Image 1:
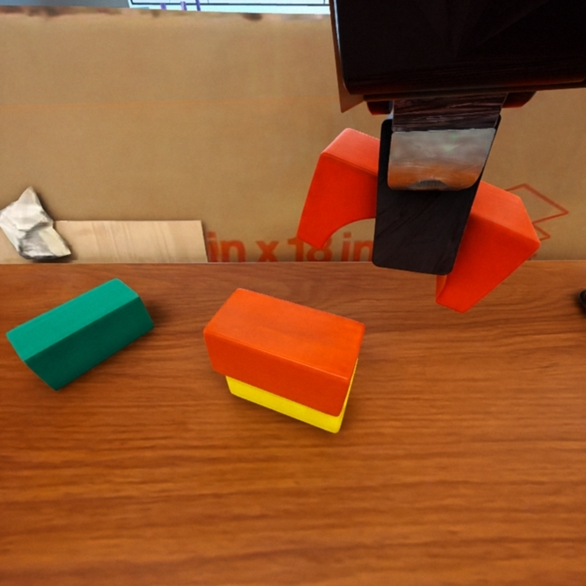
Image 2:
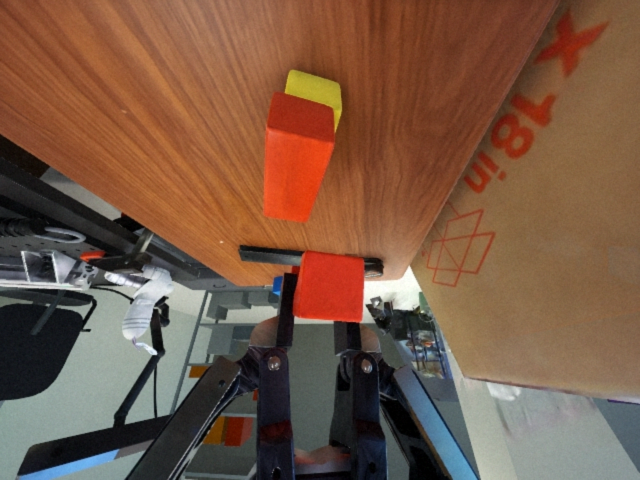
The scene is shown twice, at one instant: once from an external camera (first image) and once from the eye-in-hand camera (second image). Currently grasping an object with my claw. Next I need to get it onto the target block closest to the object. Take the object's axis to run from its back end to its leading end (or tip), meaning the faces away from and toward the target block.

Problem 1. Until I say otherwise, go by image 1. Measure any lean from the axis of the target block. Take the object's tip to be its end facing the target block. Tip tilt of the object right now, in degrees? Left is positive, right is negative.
+14°
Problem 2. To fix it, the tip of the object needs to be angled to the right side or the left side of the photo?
It needs to be angled to the right side.
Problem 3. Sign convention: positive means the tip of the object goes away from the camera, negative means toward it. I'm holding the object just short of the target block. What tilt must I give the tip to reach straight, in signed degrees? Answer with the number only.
-4
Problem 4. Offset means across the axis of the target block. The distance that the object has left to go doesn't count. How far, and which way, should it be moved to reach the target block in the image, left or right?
32.4 mm left
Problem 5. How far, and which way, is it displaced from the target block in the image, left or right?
32.4 mm right
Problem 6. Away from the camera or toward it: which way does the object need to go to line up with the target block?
toward
